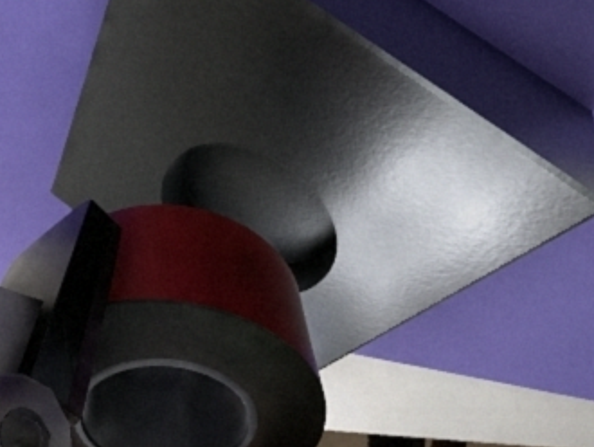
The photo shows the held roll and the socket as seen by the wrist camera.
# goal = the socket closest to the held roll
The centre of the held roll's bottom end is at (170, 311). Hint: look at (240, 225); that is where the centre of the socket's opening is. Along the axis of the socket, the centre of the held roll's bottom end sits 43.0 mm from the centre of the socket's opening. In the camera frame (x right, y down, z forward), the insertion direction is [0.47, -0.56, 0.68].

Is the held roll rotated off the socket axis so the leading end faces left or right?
left

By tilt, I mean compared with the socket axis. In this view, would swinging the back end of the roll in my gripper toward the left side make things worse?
No
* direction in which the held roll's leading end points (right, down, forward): [0.05, -0.51, 0.86]
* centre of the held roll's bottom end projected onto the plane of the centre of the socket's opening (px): (248, 191)
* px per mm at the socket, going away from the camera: 2.5

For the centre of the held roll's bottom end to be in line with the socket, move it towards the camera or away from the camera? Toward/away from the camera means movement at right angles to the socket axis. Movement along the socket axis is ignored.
away

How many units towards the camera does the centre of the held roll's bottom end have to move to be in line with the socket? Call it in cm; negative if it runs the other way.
-1.2

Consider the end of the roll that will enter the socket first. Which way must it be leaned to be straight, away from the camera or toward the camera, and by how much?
Toward the camera, 17°

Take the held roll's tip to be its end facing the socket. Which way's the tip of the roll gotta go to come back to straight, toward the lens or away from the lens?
Toward
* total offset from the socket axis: 1.3 cm
